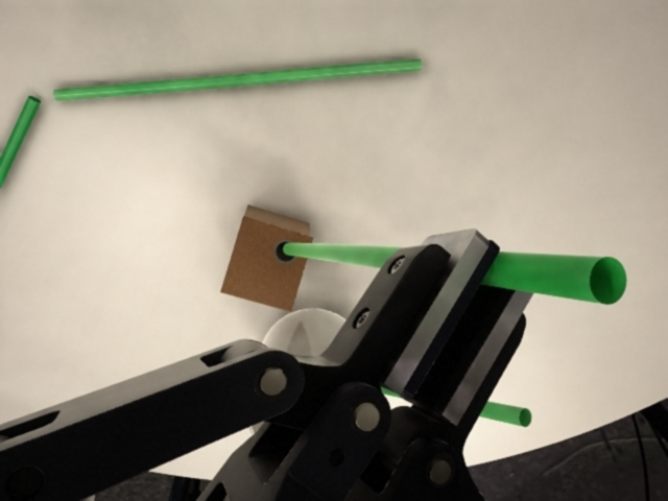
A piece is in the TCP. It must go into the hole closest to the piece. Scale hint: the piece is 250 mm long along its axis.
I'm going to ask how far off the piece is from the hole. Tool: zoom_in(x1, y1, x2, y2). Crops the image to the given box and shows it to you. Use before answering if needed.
zoom_in(240, 200, 350, 310)
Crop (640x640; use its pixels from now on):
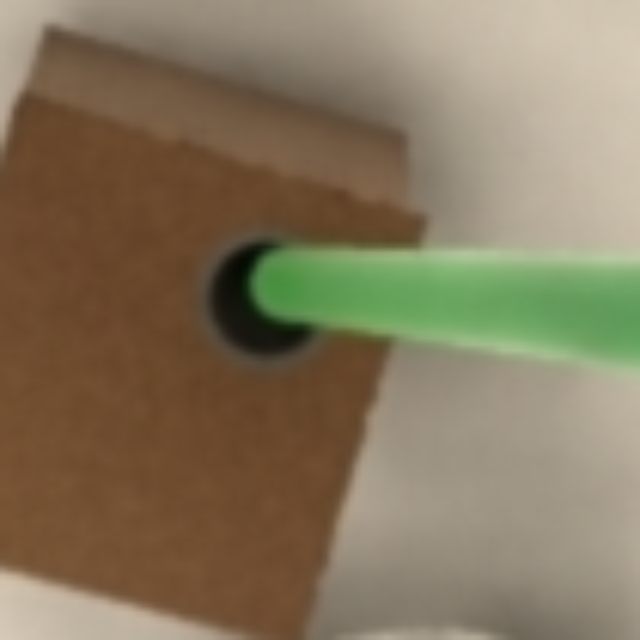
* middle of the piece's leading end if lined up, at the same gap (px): [281, 304]
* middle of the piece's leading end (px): [286, 283]
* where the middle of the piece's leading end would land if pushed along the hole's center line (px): [272, 280]
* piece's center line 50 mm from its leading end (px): [399, 295]
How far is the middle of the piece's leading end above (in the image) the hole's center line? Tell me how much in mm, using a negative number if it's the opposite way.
2.2
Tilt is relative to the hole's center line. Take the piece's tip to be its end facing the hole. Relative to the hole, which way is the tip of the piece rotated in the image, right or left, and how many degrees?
Left, 7.8 degrees
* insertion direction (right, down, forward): [-0.16, -0.02, 0.99]
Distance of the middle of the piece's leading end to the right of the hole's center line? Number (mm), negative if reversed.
0.5
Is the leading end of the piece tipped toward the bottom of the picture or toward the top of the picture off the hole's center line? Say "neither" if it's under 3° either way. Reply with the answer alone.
neither
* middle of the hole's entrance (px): [267, 299]
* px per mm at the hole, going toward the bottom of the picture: 8.6
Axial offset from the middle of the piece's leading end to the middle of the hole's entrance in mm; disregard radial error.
Unclear from nearly end-on: roughly 15 to 51 mm. A look from the side would settle it.
